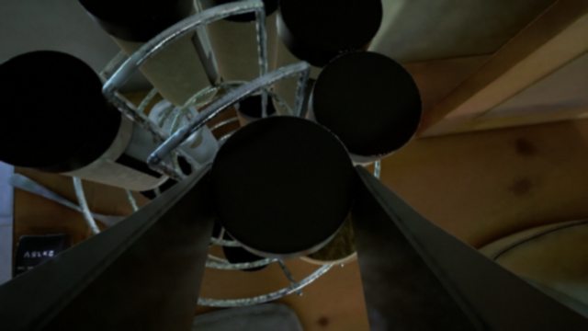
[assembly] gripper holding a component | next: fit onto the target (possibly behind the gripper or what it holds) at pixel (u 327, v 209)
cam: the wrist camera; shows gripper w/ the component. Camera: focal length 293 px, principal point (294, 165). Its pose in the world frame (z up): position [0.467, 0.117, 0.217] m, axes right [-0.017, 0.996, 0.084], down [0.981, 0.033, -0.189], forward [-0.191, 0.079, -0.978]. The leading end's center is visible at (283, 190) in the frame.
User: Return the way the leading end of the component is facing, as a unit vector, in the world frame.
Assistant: [0.23, 0.08, -0.97]
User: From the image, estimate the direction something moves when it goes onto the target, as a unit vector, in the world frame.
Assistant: [0.00, 0.00, -1.00]
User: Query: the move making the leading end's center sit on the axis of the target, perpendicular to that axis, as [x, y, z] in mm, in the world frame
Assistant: [5.2, 18.3, 0.0]
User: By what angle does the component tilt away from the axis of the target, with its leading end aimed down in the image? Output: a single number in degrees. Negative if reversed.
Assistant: 13
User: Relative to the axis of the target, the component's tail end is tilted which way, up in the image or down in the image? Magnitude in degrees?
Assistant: 13° up
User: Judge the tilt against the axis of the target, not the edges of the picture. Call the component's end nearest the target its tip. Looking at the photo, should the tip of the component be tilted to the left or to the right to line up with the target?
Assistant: To the left.
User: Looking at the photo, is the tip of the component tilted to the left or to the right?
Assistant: To the right.
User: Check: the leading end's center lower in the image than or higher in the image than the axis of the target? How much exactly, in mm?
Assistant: 5 mm higher
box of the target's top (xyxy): [278, 161, 374, 260]
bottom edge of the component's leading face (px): (282, 259)
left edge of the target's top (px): (277, 209)
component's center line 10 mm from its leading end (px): (282, 179)
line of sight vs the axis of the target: 12°
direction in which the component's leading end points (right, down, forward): [0.00, 0.41, 0.91]
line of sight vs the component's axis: 19°
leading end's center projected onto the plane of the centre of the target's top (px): (281, 195)
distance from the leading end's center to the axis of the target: 19 mm
